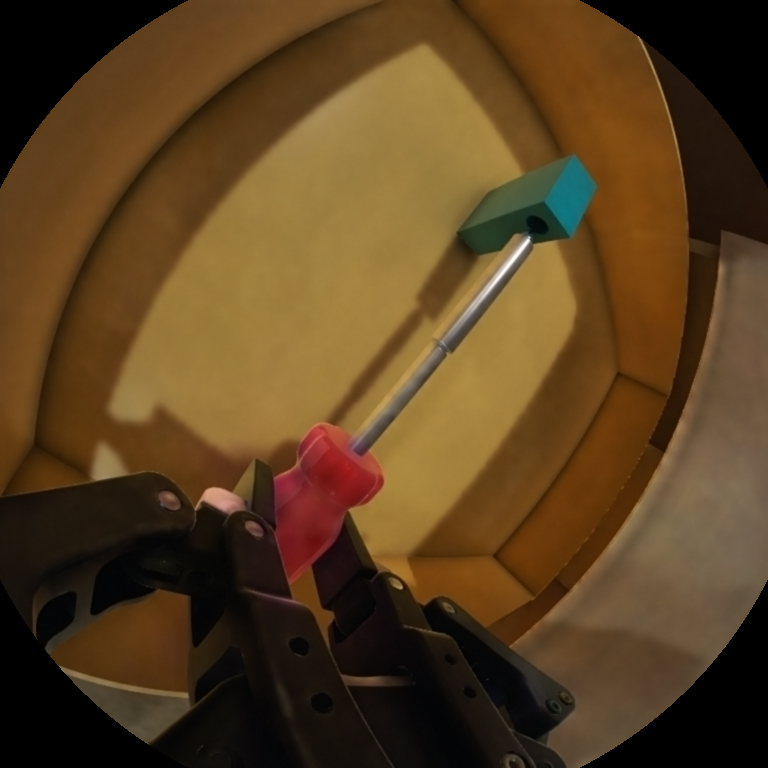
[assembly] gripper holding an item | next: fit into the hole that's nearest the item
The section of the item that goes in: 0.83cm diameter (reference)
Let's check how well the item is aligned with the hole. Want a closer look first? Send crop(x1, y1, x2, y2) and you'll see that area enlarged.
crop(480, 200, 580, 300)
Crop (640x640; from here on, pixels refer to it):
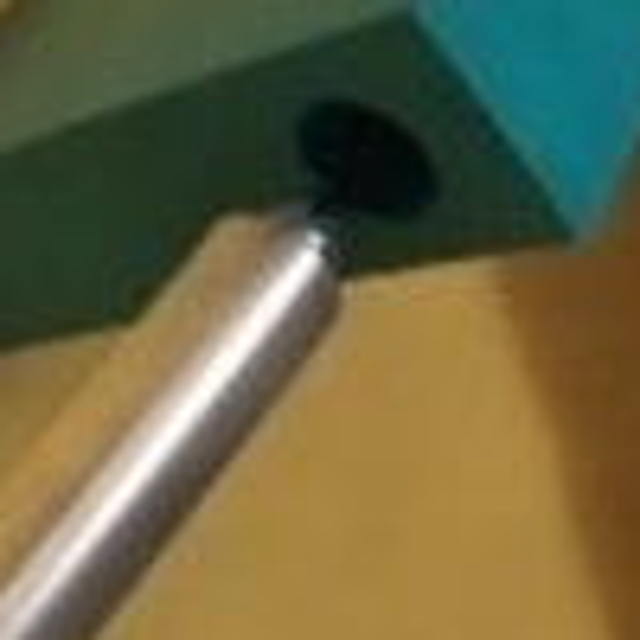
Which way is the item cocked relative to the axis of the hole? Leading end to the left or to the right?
Right
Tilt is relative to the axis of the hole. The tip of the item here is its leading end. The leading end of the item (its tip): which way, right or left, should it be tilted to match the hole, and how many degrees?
Left, 4°
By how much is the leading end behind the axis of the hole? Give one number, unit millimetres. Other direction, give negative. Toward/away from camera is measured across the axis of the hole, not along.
0
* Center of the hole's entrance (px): (366, 161)
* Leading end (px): (336, 196)
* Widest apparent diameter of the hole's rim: 164 px
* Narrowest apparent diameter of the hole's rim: 96 px
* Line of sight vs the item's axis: 51°
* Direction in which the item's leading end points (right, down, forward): [0.64, -0.77, -0.04]
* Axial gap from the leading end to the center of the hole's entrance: 3 mm
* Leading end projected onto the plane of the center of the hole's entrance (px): (360, 159)
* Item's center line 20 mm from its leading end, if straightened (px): (180, 440)
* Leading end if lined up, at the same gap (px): (342, 198)
